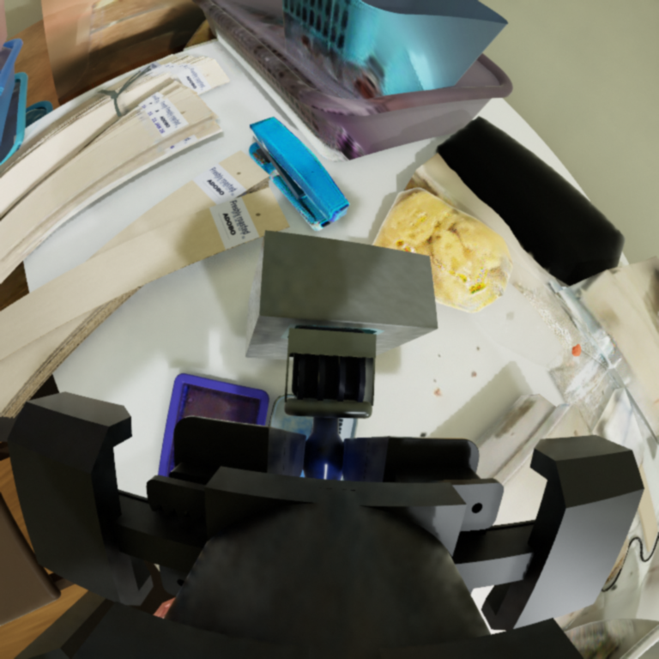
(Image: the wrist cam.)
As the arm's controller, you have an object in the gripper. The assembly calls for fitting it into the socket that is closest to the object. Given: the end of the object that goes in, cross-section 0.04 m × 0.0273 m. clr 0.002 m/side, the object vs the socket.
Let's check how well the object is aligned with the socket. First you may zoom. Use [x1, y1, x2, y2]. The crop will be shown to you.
[150, 230, 440, 520]
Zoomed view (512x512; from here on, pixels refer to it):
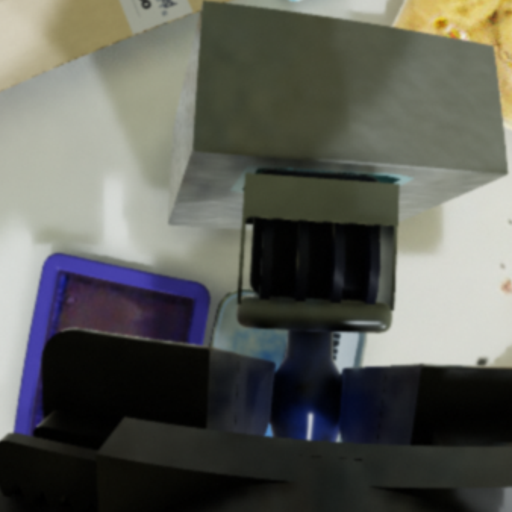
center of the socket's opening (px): (318, 184)
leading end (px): (318, 174)
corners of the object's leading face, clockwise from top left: (261, 165), (381, 174), (370, 182), (259, 174)
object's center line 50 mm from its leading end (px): (309, 357)
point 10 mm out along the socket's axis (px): (319, 216)
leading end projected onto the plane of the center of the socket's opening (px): (318, 166)
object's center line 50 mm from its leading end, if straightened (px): (320, 358)
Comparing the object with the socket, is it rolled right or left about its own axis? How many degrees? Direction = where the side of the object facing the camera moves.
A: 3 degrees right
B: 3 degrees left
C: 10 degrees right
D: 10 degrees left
D
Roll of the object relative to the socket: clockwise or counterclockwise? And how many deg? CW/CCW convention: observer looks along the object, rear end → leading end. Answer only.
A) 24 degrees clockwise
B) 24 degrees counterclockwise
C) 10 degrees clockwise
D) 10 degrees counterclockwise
D
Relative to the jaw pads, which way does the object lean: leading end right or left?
left
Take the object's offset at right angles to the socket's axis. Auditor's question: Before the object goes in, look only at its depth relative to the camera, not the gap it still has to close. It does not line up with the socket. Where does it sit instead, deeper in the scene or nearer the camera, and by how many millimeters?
Nearer the camera, 21.3 mm
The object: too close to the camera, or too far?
Too close
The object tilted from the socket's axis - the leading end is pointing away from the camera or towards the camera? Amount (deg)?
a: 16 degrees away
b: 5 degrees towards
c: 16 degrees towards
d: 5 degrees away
b
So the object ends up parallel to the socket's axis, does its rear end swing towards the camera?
yes
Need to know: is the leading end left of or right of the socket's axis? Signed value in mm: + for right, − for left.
-0.1
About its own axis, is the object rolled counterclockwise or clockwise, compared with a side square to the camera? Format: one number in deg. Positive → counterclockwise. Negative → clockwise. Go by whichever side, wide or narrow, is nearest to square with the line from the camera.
-7
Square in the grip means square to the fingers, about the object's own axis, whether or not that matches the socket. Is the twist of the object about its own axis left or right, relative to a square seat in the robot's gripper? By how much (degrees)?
right, 6 degrees
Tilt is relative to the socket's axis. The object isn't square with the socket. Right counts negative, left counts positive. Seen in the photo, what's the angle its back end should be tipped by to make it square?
-3°
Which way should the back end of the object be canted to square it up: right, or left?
It should be canted right.
